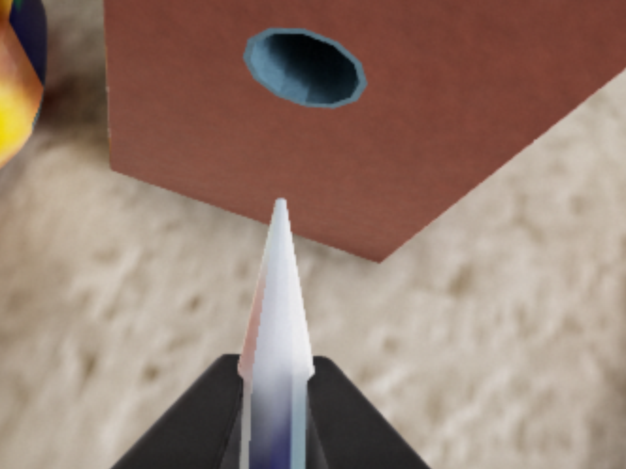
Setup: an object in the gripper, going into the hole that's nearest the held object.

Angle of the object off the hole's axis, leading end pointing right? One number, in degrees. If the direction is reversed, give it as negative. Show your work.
Leading end at (280, 200)
20 mm back along its center line: (274, 397)
If it were straight, that would be at (222, 386)
The difference has a component of 54.1 px right
At about 10.51 px/mm, that's 54.1 / 10.51 = 5.1 mm
Its tail end leans asin(5.1 / 20) = 15° that way, so its leading end points left
Answer: -15
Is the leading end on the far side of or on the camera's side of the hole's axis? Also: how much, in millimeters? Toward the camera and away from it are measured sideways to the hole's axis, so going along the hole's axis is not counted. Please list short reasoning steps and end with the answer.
Leading end at (280, 200), hole at (304, 70)
Gap along the axis ≈ 15.4 mm
Pushed straight in, it lands at (317, 82)
Its miss has a component of 7.2 px away from the camera
Scale that way ≈ 5.02 px/mm
Offset = 7.2 / 5.02 = 1.4 mm
Answer: Far side, 1.4 mm
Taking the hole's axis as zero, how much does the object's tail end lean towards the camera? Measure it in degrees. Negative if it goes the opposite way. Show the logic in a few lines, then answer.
If it were straight, the object would be seen about 66° from end-on
It's seen about 72° from end-on
Its tail end leans 72 - 66 = 6° away from the camera, so its leading end points towards the camera
Answer: -6
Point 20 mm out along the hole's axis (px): (253, 228)
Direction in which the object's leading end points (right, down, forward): [0.02, -0.95, 0.31]
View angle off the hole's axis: 55°
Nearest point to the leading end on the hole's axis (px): (265, 189)
